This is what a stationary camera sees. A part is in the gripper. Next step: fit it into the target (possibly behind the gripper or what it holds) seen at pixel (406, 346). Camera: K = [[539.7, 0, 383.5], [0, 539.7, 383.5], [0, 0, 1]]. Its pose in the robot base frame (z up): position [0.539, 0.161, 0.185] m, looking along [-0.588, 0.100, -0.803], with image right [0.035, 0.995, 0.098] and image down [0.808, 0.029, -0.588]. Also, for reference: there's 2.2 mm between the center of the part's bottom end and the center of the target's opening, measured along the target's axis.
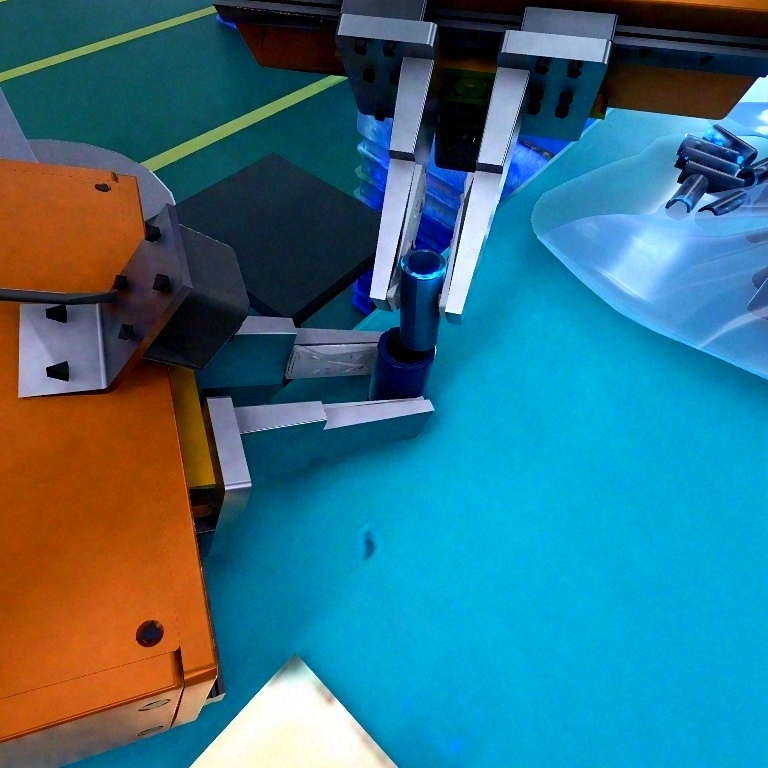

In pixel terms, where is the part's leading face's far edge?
(422, 322)

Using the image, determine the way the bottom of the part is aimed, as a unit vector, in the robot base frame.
[-0.01, 0.11, -0.99]

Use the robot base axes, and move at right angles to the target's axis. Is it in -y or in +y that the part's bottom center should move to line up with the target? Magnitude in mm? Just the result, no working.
-y, 3.8 mm

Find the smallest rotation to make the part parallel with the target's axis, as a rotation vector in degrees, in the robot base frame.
[-7, -1, 0]

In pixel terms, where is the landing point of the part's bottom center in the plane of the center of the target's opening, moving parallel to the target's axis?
(418, 341)

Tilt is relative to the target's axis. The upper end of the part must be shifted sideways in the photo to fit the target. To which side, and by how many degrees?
Right, 6.3°

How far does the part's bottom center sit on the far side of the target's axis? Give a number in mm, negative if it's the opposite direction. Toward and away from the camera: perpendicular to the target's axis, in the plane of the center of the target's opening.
+2.9

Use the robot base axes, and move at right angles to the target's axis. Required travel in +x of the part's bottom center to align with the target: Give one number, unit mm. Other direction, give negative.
+2.1

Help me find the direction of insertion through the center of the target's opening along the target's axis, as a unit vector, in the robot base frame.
[0.00, 0.00, -1.00]

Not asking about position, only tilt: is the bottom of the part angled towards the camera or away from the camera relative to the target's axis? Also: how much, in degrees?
Away, 2.1°

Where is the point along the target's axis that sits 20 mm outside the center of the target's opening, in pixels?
(416, 301)

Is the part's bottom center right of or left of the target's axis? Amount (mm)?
Right, 3.2 mm

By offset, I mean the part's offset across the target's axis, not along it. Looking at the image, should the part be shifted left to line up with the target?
Yes

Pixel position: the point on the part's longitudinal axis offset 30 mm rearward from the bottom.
(423, 265)

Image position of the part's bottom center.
(419, 337)
